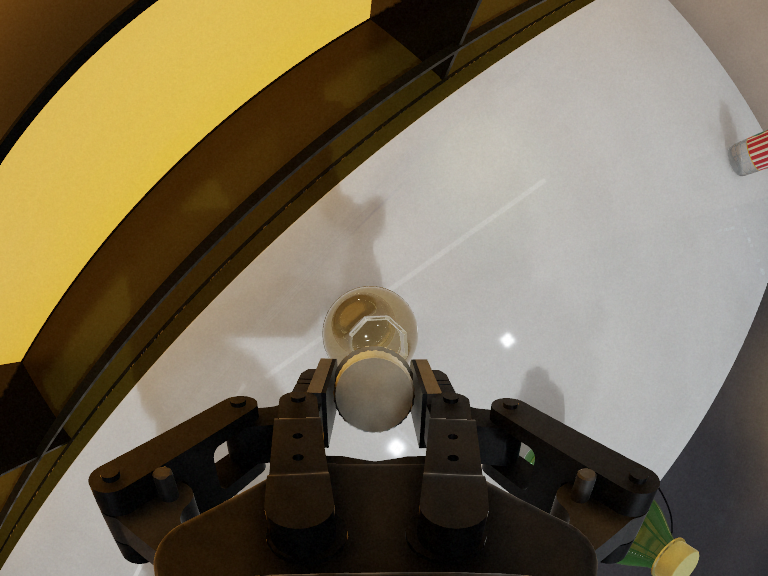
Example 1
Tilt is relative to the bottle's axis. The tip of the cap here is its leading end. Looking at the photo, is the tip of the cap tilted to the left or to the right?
To the right.
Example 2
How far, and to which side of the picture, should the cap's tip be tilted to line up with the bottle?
3° to the left
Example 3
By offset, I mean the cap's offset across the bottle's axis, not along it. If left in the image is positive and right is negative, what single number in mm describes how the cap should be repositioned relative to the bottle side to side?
-3 mm
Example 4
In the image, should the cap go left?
No
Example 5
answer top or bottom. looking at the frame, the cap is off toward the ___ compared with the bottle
bottom
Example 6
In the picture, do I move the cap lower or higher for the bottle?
Move it higher in the picture.
